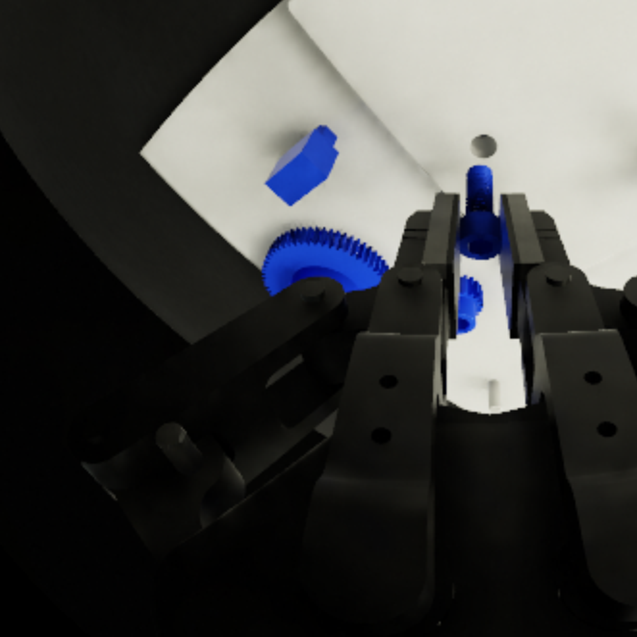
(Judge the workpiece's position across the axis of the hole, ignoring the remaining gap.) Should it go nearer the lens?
Yes
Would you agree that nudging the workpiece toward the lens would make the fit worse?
No
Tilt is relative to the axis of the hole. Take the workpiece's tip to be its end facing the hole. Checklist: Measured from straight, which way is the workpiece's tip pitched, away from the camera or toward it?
The tip is pitched 11° toward the camera.
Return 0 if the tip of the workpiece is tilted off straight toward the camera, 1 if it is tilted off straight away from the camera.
0
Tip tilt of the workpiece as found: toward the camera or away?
As found, the tip is tilted 11° toward the camera.
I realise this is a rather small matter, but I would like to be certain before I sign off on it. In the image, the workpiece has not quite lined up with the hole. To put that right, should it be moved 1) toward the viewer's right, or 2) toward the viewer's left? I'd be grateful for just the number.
1
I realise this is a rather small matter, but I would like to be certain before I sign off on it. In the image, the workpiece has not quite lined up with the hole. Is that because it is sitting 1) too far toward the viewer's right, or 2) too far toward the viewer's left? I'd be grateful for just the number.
2
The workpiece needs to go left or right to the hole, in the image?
Right
